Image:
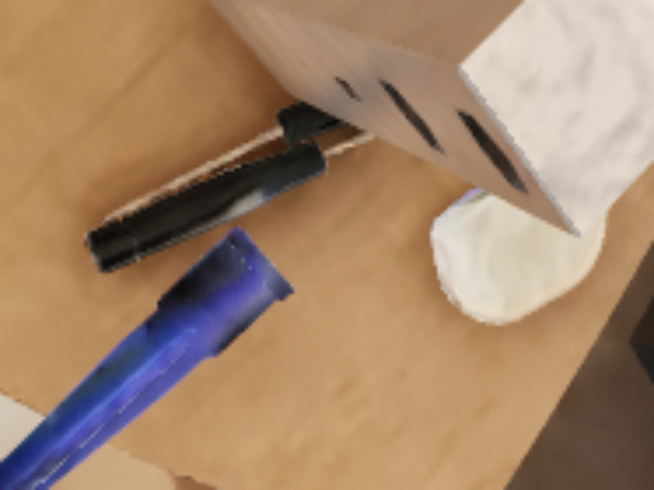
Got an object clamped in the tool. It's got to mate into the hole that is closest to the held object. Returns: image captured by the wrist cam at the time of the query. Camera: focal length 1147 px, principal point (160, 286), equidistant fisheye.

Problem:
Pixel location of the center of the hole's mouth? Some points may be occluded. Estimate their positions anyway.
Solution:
(412, 117)
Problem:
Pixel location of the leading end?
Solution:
(266, 257)
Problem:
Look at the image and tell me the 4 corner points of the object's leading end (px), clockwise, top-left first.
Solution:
(236, 223), (244, 230), (296, 291), (288, 283)
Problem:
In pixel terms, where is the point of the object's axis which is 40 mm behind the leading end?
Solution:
(33, 470)
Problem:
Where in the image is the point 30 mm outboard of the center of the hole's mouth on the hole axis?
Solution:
(253, 274)
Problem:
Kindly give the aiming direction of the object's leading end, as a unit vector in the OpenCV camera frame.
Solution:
[0.74, -0.68, -0.03]
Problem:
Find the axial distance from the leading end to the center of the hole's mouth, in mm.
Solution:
27 mm
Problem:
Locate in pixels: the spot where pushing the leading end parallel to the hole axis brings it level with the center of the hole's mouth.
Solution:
(419, 106)
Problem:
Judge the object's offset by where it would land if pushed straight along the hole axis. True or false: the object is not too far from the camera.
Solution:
True
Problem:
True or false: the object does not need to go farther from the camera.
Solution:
False
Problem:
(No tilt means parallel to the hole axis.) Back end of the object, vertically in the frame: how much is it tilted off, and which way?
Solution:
2°, up
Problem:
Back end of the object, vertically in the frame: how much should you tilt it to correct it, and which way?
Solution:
2°, down
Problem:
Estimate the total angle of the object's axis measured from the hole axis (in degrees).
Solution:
2°
